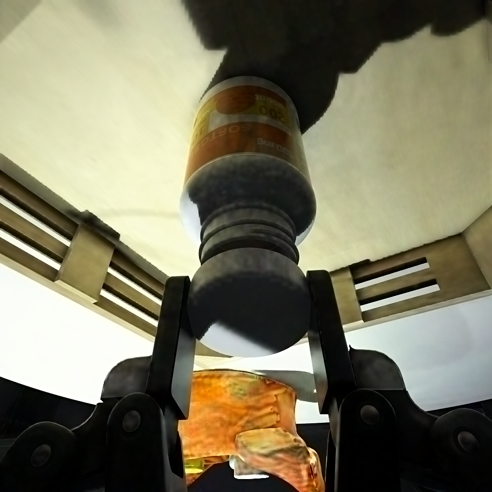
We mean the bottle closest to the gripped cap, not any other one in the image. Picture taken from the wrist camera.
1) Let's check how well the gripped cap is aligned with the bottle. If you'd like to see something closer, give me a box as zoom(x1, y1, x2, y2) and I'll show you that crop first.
zoom(130, 200, 330, 400)
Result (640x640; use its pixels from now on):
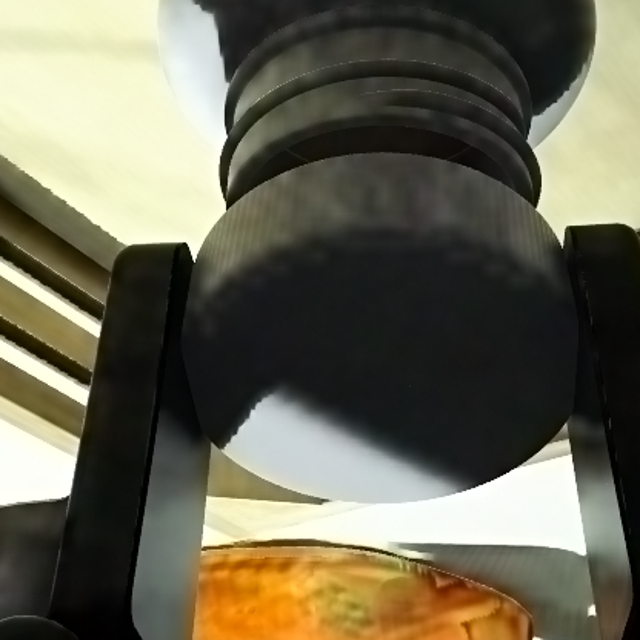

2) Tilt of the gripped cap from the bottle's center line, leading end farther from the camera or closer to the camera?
farther

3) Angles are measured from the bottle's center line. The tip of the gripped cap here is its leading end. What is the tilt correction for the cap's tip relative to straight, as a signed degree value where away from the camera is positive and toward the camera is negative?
-13°
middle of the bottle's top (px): (379, 218)
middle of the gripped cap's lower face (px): (380, 303)
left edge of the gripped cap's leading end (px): (190, 307)
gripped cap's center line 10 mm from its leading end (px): (382, 374)
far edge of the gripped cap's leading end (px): (383, 427)
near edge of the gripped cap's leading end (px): (377, 151)
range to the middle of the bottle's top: 12.4 cm
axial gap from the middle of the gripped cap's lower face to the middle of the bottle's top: 12 mm
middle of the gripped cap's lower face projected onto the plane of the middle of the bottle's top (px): (379, 216)
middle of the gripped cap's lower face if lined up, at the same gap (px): (381, 305)
